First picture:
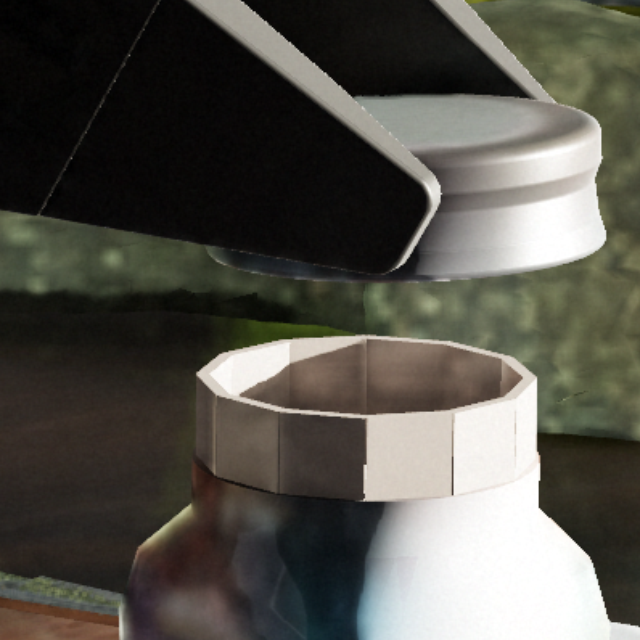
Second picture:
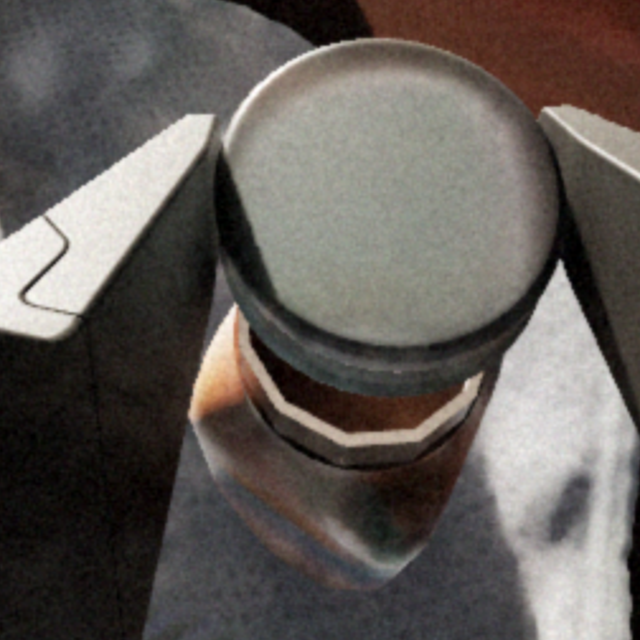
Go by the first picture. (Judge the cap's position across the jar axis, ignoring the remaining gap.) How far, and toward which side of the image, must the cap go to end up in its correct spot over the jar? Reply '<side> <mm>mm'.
left 4mm
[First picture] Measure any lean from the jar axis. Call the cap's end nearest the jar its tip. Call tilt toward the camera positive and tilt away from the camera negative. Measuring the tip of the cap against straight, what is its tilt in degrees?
+2°
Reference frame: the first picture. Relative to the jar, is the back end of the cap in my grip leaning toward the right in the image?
No
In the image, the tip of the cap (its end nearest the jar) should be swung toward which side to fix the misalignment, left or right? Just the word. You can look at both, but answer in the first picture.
left
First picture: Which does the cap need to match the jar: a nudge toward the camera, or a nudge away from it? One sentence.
It needs a nudge away from the camera.
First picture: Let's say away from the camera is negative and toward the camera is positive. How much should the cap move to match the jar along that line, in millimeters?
-2 mm
